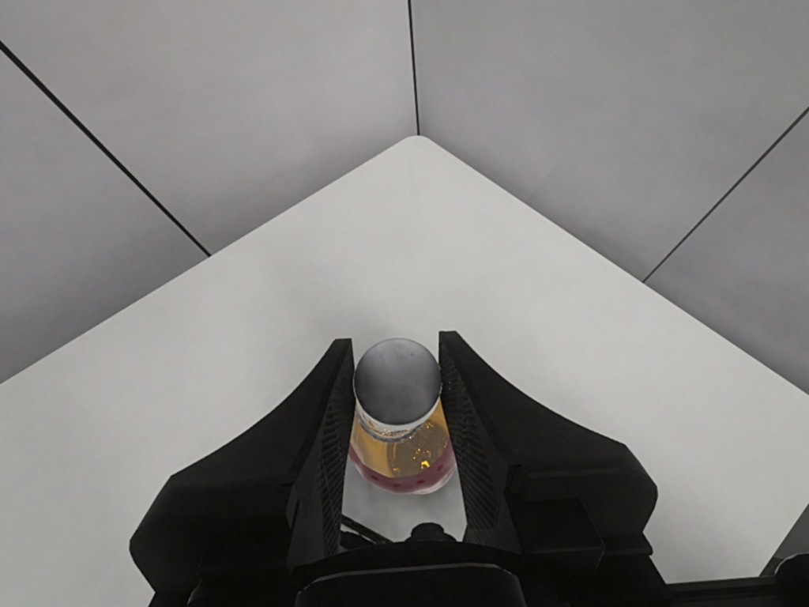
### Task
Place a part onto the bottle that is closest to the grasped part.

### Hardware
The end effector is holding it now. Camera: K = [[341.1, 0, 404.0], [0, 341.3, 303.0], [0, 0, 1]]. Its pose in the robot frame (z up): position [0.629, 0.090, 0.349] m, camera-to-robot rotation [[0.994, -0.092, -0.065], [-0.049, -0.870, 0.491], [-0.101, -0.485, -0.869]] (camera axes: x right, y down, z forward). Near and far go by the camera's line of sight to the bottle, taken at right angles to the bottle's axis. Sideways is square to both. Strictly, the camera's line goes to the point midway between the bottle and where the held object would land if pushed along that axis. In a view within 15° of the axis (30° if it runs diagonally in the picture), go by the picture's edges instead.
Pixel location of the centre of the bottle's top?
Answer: (386, 394)
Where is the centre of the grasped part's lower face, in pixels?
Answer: (398, 387)
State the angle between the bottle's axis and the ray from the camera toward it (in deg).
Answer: 17°
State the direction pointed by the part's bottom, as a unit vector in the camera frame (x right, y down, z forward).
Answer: [0.03, 0.47, 0.88]
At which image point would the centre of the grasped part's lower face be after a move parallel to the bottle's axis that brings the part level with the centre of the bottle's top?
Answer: (400, 391)
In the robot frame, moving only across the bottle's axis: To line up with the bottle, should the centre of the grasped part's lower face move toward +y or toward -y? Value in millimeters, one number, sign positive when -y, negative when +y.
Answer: +1.0
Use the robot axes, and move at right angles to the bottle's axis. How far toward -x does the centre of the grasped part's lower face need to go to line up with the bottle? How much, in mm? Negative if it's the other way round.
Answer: +5.4
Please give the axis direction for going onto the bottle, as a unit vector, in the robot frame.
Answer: [0.00, 0.00, -1.00]
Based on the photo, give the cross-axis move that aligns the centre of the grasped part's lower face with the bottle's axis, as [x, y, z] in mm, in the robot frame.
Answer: [-5.4, -1.0, 0.0]
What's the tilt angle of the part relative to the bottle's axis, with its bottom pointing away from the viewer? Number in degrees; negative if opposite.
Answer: +3
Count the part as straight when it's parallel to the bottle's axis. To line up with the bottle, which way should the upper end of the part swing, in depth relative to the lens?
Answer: Away from the lens
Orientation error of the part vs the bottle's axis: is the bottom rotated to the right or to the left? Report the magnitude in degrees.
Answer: left, 3°
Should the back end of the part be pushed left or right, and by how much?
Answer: Left, 3°
